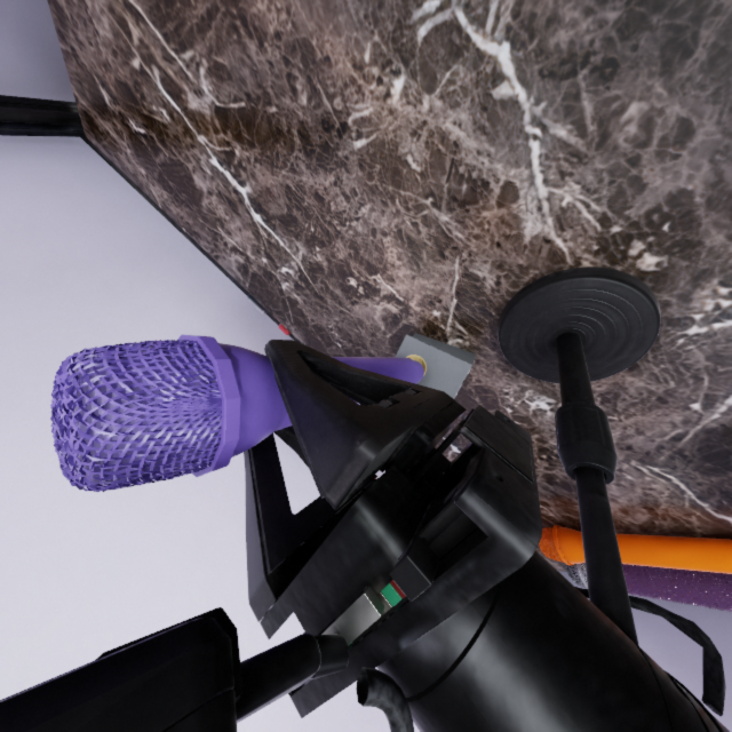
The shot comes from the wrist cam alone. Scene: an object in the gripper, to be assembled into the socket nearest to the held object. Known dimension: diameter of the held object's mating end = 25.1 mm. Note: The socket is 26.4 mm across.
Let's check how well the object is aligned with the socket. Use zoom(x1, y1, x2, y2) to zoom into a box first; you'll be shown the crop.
zoom(340, 330, 460, 450)
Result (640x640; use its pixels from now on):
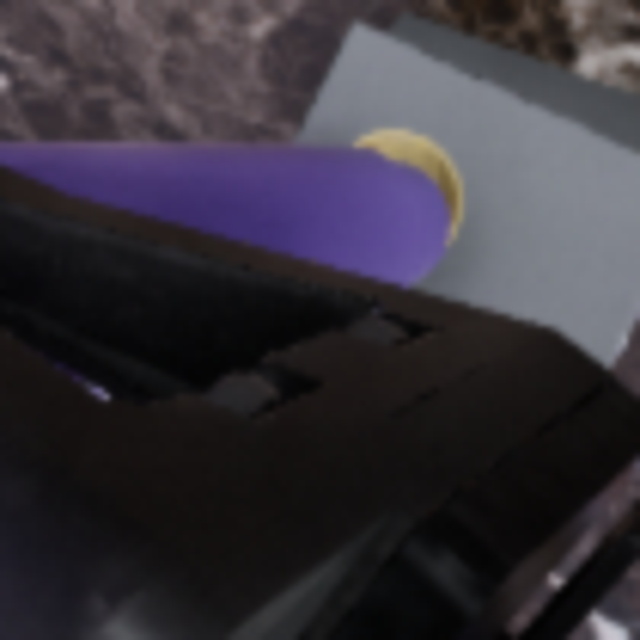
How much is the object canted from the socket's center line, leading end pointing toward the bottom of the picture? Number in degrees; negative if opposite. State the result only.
-6
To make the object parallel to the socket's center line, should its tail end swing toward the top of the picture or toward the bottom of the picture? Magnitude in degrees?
Up, 6°
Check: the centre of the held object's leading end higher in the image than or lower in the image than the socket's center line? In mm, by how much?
Lower, 4.6 mm
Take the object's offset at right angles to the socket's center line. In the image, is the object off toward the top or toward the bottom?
Bottom
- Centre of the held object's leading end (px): (392, 222)
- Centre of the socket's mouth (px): (391, 202)
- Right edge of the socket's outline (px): (457, 200)
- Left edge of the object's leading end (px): (335, 223)
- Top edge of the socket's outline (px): (390, 136)
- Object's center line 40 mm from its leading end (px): (301, 236)
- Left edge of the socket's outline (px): (327, 203)
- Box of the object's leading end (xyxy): [335, 160, 452, 285]
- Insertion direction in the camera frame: [0.39, 0.07, 0.92]
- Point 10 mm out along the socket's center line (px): (380, 198)
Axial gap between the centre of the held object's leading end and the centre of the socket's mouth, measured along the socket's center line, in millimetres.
Unclear when looking along the axis: roughly 0 to 20 mm. A look from the side would help.
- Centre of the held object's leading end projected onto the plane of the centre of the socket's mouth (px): (399, 224)
